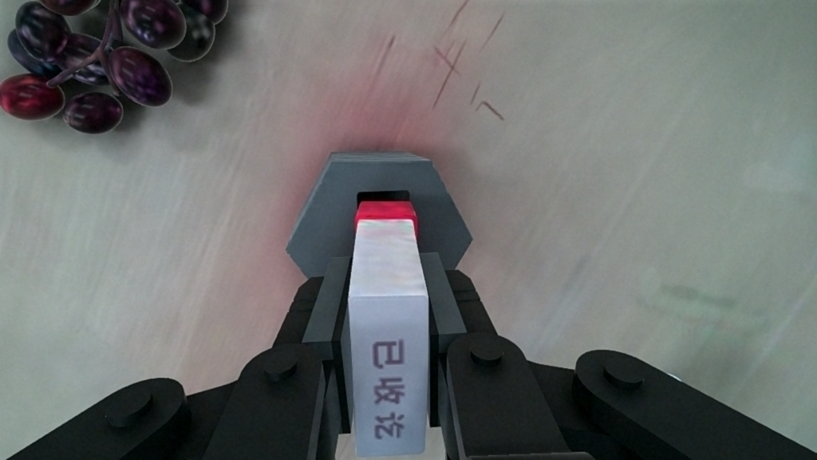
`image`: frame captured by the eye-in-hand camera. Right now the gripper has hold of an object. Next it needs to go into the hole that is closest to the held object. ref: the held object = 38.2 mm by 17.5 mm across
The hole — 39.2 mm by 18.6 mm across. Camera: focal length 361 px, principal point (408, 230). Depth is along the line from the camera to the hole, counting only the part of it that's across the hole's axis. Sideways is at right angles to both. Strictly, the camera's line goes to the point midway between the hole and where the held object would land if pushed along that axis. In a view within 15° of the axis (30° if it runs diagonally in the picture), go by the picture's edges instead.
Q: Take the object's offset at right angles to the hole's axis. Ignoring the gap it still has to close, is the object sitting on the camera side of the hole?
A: No
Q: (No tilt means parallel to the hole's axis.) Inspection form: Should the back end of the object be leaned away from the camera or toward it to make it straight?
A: The back end should be leaned 3° away from the camera.
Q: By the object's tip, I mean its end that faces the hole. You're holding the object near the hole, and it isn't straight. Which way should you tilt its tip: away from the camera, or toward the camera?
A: toward
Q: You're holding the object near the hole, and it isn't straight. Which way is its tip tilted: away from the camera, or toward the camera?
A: away
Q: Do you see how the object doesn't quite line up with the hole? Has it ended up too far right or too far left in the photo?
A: It's ended up too far left.
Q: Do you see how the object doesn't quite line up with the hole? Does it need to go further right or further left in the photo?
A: It needs to go further right.
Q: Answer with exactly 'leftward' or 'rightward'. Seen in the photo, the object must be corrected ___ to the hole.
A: rightward
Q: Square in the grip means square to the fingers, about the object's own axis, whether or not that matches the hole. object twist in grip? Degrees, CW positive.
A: +2°
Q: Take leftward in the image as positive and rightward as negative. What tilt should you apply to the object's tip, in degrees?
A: 7°
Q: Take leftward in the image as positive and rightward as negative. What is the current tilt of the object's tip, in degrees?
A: -7°
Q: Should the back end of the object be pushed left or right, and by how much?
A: Right, 7°
